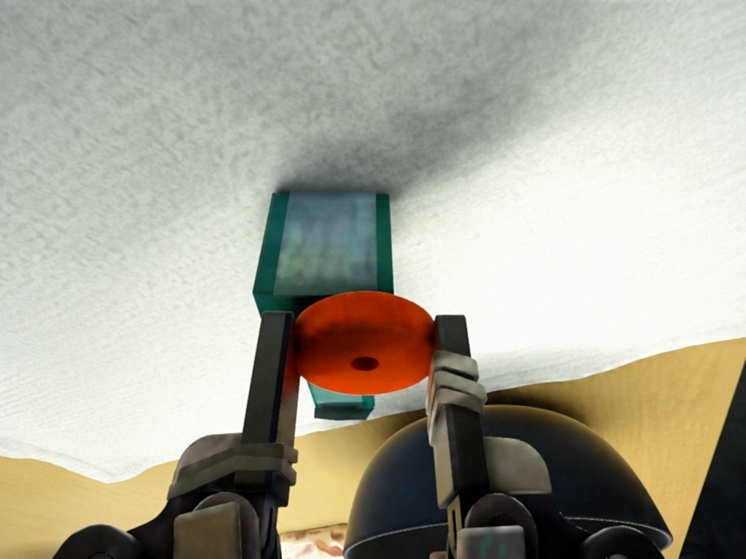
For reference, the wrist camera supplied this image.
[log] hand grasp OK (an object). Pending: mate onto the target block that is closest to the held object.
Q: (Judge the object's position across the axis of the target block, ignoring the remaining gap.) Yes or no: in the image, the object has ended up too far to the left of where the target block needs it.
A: No
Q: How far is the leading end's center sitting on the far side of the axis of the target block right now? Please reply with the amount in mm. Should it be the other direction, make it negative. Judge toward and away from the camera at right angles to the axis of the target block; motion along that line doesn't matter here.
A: -4.1
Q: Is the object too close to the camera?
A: Yes.
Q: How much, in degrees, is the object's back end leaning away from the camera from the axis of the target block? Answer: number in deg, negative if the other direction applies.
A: 0.4
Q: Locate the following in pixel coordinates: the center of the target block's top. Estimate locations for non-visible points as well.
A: (327, 325)
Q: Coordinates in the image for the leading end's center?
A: (364, 332)
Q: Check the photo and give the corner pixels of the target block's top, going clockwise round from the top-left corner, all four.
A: (252, 295), (393, 294), (390, 350), (270, 351)
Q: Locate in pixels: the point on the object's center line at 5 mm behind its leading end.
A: (365, 349)
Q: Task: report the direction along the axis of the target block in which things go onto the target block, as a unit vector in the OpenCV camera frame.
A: [-0.01, -0.77, 0.64]
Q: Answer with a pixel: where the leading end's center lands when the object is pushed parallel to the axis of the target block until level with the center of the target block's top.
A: (365, 317)
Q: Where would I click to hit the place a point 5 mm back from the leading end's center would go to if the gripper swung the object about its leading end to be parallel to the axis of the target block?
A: (364, 349)
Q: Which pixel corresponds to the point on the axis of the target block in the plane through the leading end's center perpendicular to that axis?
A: (326, 339)
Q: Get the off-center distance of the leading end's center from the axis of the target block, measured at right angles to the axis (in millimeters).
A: 10.7 mm
